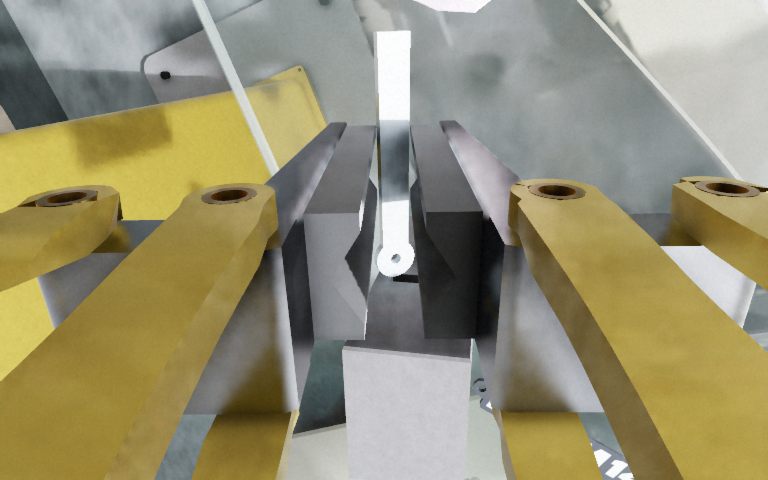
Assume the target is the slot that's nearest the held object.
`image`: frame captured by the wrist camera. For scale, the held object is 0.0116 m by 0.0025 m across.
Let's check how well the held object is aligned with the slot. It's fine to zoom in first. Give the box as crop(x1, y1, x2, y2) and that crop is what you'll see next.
crop(290, 80, 500, 290)
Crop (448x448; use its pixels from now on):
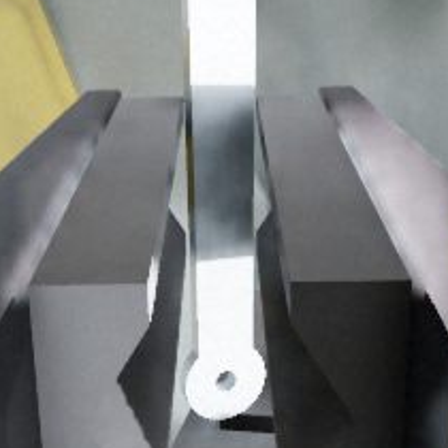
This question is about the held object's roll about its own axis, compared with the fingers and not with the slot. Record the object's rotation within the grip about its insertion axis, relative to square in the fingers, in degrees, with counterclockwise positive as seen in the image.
+22.4°
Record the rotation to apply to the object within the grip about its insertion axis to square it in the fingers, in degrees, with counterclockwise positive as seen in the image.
-22.4°
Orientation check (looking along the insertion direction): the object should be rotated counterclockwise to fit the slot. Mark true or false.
False
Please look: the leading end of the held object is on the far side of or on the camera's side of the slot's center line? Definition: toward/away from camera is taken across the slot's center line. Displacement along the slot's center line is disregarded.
Far side
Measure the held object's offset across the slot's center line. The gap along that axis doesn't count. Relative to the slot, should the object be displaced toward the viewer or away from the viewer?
Toward the viewer
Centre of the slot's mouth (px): (268, 424)
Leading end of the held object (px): (222, 414)
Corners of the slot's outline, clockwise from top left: (219, 412), (322, 419), (318, 437), (212, 429)
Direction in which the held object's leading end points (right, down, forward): [0.02, 0.90, 0.44]
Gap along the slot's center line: 0 mm
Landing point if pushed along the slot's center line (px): (222, 415)
